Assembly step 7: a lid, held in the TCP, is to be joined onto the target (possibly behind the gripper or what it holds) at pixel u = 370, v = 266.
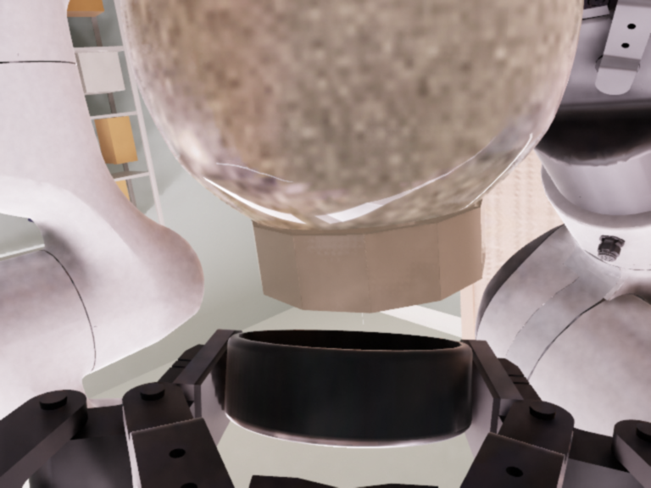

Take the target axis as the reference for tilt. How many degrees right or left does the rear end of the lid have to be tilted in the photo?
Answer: 7° right.

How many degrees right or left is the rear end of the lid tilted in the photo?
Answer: 7° left.

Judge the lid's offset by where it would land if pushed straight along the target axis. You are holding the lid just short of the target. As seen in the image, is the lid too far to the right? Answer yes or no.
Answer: No

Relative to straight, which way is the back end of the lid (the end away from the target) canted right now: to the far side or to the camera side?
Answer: Camera side
